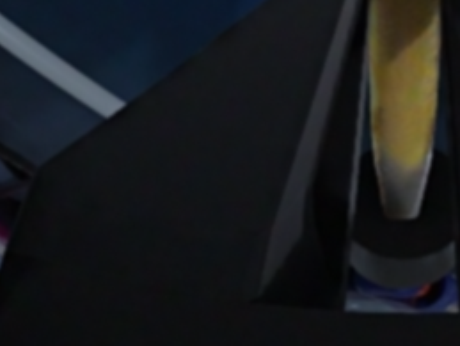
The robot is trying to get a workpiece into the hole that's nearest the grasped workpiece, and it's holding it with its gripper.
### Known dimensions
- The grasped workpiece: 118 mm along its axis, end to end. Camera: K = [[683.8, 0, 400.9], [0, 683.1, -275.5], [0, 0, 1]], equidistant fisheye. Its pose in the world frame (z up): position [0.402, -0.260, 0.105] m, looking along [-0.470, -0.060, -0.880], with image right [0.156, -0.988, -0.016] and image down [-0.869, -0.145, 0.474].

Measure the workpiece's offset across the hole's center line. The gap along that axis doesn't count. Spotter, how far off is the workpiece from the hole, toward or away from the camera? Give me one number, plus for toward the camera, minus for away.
+4.6 mm

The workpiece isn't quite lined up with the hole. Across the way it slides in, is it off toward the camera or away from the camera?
toward

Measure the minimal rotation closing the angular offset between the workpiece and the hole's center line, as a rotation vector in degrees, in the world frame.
[2, -13, 0]

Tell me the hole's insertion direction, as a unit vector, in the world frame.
[-0.99, -0.15, 0.00]

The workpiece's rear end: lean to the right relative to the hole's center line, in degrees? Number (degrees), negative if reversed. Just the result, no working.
0

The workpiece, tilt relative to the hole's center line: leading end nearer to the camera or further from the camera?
nearer

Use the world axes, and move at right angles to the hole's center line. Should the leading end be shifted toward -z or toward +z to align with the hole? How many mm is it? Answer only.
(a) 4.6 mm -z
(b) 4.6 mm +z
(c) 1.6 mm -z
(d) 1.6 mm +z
a

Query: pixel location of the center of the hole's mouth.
x=404, y=198

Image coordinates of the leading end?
x=401, y=212

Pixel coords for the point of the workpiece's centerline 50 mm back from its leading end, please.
x=403, y=74

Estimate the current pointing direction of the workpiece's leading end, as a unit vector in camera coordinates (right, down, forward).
[-0.01, 0.96, 0.27]

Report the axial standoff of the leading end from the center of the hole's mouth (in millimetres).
1.6 mm

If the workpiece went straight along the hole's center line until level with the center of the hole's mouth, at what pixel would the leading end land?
x=401, y=215

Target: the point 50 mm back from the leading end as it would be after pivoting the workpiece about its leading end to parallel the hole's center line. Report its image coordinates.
x=402, y=119
